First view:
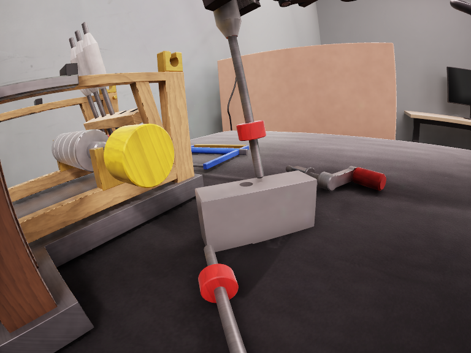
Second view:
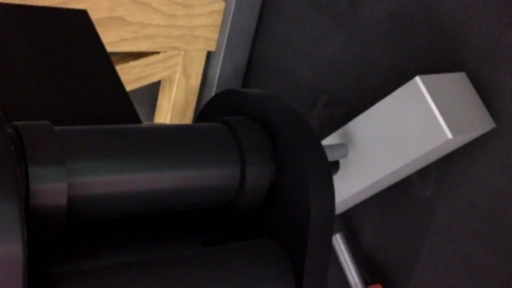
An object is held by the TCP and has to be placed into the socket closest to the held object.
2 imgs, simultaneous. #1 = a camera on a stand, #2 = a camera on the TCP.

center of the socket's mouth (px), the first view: (246, 184)
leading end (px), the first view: (260, 177)
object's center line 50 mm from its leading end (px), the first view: (241, 81)
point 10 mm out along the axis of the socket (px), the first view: (245, 165)
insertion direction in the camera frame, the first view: [0.07, 0.95, 0.31]
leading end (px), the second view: (344, 150)
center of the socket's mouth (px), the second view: (329, 164)
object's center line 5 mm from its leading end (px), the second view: (332, 152)
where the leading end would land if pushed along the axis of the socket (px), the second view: (348, 149)
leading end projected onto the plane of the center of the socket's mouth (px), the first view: (260, 181)

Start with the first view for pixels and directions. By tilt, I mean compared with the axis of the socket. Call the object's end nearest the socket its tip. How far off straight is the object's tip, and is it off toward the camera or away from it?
2°, toward the camera

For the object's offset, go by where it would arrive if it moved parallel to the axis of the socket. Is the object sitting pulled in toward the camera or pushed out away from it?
Pushed out away from the camera, 3.4 mm.

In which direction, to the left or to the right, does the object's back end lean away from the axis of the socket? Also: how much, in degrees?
left, 7°

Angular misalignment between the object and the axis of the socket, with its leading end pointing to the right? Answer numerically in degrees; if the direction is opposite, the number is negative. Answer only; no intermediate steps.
7

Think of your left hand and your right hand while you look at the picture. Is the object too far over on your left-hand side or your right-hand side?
It's too far over on the right-hand side.

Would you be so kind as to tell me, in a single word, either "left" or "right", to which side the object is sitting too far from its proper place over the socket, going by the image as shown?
right

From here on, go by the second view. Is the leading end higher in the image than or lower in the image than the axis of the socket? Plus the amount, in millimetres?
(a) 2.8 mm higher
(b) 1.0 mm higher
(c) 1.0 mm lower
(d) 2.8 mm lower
a

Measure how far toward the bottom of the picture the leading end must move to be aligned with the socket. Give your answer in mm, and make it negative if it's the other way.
2.8
